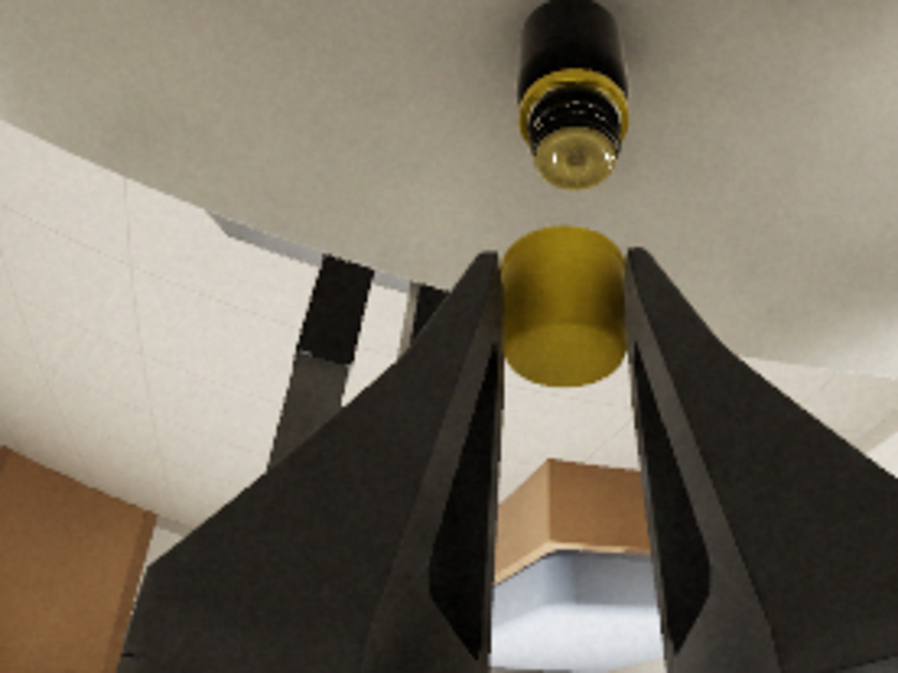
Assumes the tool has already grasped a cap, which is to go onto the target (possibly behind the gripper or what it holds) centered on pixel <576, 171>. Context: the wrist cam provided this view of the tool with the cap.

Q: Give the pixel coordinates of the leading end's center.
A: (563, 270)
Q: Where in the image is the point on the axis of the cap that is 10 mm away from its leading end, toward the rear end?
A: (564, 314)
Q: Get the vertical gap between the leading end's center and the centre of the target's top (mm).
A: 19
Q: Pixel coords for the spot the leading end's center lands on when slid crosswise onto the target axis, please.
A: (579, 244)
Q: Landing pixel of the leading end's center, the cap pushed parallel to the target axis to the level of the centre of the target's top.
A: (562, 197)
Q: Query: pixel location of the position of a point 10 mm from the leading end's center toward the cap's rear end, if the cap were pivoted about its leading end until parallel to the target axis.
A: (564, 316)
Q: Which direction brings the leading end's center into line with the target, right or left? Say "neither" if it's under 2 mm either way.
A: Right
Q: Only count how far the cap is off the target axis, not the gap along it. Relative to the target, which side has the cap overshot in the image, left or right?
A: Left
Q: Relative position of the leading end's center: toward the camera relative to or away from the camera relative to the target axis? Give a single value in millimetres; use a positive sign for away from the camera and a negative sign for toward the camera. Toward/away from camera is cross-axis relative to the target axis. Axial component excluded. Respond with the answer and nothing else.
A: 7
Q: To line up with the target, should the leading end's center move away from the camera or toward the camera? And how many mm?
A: 7 mm toward
